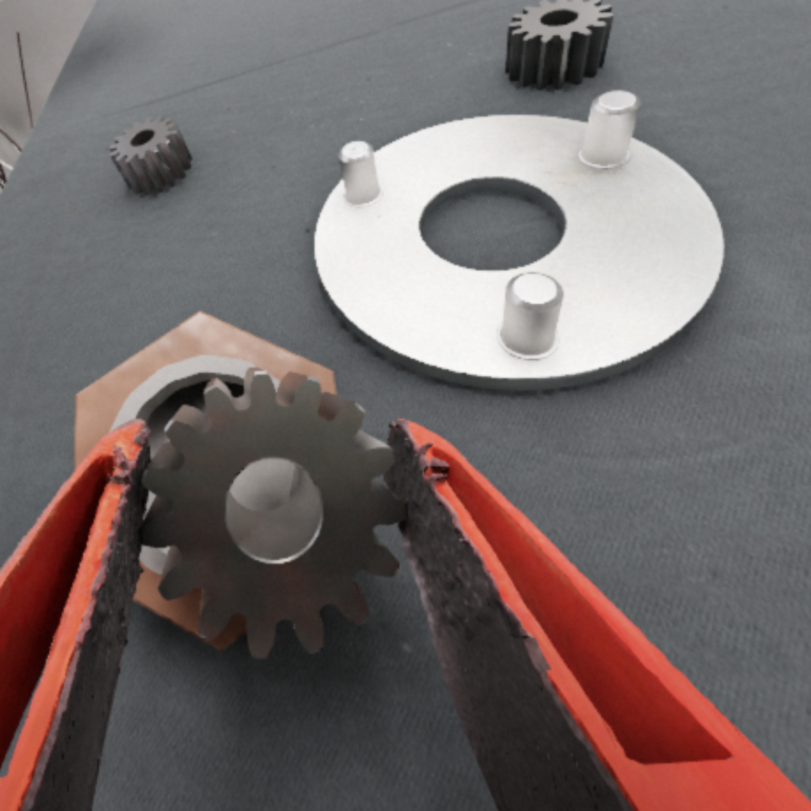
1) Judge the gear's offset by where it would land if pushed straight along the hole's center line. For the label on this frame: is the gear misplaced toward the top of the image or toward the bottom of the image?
Bottom
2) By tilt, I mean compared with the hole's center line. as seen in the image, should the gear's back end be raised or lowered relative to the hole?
it should be raised.
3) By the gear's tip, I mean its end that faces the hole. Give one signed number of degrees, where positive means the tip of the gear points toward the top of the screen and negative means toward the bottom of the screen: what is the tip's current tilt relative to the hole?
10
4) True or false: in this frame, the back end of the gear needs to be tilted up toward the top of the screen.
True
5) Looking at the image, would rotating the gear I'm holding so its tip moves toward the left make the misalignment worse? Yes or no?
Yes
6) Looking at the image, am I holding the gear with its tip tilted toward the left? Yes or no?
Yes
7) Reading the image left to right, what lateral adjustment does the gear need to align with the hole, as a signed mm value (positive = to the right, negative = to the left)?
-12.1 mm
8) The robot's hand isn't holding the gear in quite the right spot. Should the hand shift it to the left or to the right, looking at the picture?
It should shift it to the left.
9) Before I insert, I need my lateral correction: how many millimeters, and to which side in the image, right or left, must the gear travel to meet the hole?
12.1 mm, left
